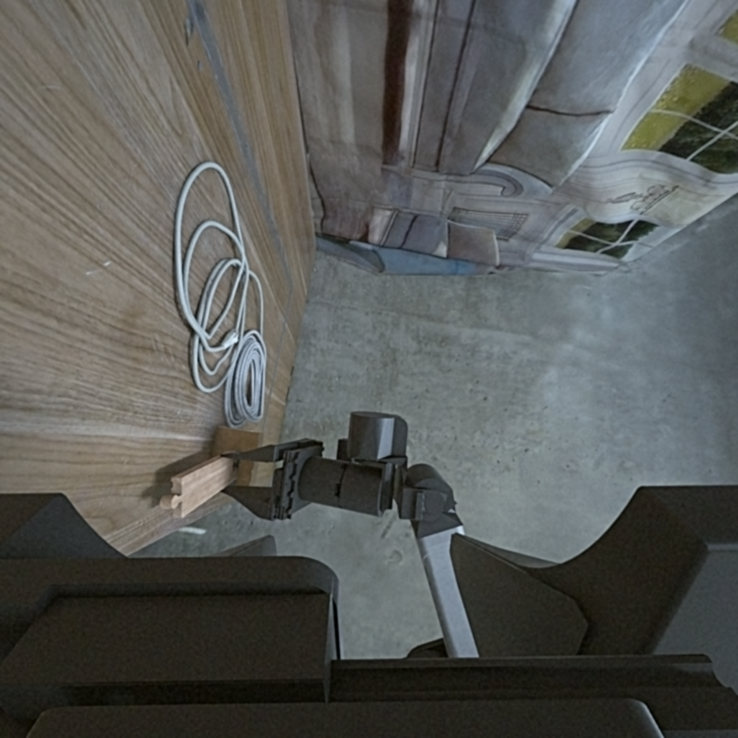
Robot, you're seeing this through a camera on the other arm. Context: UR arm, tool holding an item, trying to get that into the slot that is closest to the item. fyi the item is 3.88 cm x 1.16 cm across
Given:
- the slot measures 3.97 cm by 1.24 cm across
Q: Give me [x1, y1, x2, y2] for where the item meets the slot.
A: [170, 410, 270, 510]
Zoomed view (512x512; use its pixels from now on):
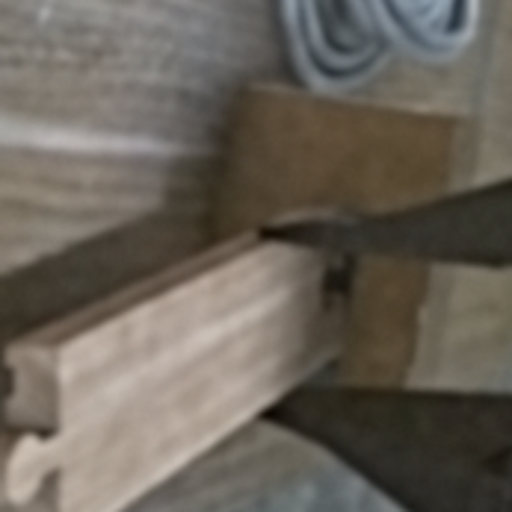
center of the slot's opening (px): [323, 299]
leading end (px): [323, 278]
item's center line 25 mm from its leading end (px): [287, 299]
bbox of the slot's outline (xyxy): [285, 222, 361, 376]
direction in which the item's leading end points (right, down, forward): [-0.01, 0.05, 1.00]
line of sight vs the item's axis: 23°
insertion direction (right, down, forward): [-0.07, 0.16, 0.98]
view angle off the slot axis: 17°
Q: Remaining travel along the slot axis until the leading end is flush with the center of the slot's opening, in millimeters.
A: Can't tell exactly from this far: roughly 0 to 29 mm. A closer look would settle it.
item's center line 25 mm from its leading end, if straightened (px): [293, 288]
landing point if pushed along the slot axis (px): [331, 276]
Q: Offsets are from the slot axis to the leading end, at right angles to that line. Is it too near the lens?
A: Yes
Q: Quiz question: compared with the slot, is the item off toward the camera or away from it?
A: Toward it
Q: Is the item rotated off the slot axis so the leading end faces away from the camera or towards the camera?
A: towards
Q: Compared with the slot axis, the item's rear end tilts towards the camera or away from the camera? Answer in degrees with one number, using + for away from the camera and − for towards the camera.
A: 5
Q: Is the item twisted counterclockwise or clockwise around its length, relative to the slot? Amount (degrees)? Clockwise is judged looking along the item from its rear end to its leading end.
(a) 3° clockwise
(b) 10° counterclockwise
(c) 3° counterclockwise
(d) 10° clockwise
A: b
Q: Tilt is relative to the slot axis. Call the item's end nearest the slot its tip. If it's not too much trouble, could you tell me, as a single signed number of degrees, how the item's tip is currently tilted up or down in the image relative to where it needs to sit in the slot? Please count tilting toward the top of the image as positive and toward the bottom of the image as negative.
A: +5°
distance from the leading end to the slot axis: 6.4 mm
